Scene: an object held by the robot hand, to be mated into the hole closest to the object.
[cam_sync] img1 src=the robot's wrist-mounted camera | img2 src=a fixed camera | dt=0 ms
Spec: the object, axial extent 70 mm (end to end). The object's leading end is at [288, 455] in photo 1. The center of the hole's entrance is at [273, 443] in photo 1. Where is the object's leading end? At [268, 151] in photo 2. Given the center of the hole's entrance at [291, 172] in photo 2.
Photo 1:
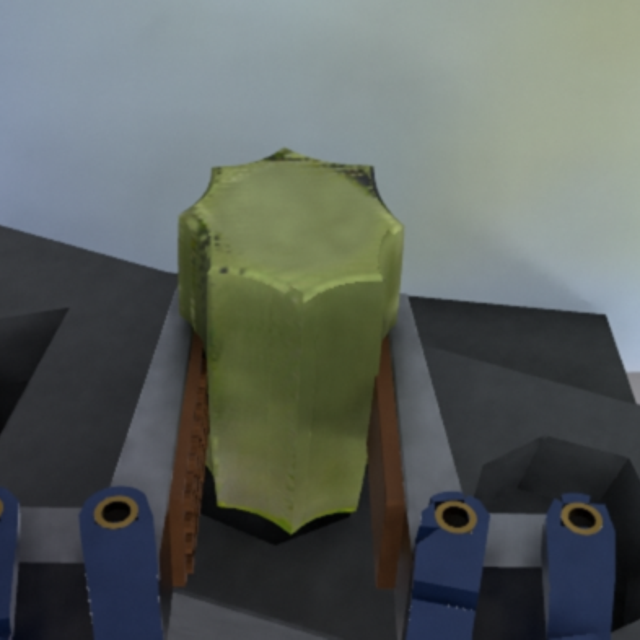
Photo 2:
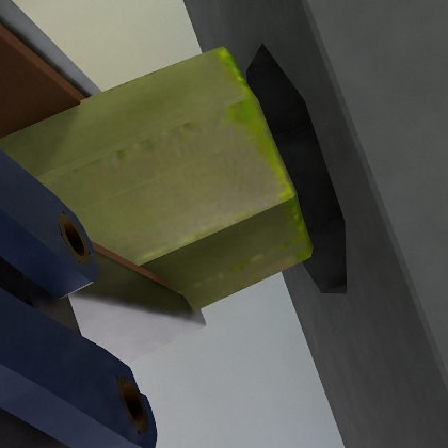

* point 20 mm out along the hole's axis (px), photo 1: [275, 400]
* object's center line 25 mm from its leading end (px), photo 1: [291, 382]
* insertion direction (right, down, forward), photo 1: [-0.10, 0.60, 0.80]
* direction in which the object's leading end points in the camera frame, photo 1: [-0.08, 0.72, 0.69]
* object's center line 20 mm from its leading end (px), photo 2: [160, 197]
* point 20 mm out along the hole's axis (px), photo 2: [182, 209]
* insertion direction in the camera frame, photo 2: [0.94, -0.32, 0.08]
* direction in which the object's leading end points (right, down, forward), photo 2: [0.92, -0.39, -0.07]
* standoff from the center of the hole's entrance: 3 mm
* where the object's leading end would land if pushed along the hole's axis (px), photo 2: [286, 145]
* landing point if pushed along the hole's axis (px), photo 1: [287, 462]
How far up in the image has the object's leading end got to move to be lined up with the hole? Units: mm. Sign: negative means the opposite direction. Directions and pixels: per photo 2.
-5
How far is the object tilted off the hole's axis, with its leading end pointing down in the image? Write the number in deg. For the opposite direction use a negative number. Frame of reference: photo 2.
-4
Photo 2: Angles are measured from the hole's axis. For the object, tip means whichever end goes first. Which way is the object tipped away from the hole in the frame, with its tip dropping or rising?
rising
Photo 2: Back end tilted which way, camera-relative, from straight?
Away from the camera.
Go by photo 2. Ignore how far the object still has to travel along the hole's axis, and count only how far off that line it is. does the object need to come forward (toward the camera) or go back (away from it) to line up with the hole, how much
back, 3 mm
